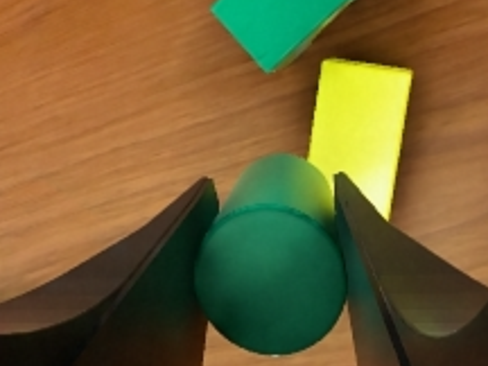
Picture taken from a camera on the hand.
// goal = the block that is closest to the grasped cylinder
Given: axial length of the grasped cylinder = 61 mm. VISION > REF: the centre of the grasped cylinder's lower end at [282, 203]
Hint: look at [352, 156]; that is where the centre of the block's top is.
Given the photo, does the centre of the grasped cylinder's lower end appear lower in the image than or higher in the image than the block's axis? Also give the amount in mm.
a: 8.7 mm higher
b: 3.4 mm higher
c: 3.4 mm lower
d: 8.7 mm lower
d
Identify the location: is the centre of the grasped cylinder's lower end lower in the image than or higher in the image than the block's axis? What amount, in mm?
8.7 mm lower
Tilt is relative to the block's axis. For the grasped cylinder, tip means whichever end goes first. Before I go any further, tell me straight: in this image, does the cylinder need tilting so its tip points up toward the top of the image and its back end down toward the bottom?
Yes
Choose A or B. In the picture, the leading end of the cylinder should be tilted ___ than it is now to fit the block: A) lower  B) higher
B
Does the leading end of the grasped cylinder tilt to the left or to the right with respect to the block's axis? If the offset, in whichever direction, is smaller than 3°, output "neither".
left
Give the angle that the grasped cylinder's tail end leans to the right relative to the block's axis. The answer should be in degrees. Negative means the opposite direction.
11
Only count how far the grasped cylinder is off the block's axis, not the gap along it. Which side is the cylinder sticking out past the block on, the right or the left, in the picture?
left
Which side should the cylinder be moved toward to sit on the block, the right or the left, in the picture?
right
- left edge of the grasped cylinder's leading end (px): [232, 201]
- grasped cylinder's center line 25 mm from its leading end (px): [279, 230]
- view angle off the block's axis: 14°
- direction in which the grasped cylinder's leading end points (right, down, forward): [0.15, -0.03, 0.99]
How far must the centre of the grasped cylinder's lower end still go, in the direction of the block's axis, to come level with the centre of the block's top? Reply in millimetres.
Hard to tell from nearly end-on: about 11 to 33 mm. A look from the side would help.
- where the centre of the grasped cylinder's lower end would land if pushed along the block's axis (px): [302, 177]
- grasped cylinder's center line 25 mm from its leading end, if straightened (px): [260, 232]
